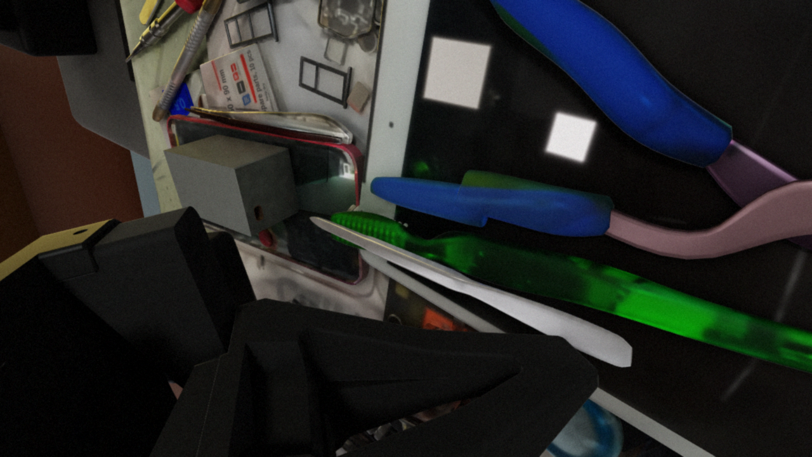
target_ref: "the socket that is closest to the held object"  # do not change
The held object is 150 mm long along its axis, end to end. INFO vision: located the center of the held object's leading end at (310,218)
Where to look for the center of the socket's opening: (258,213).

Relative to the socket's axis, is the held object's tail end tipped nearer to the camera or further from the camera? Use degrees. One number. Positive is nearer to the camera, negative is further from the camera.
+18
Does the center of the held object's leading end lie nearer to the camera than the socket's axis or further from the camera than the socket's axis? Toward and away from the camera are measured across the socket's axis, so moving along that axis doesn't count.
Further
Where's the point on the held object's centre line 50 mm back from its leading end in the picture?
(368,243)
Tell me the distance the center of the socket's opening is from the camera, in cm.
22.7 cm
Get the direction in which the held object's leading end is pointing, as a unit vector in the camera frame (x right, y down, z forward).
[-0.62, -0.21, 0.75]
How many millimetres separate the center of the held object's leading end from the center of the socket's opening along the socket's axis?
30.6 mm
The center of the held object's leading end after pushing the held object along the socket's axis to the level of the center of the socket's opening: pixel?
(267,205)
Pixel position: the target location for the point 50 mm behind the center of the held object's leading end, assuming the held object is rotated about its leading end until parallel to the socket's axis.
(394,244)
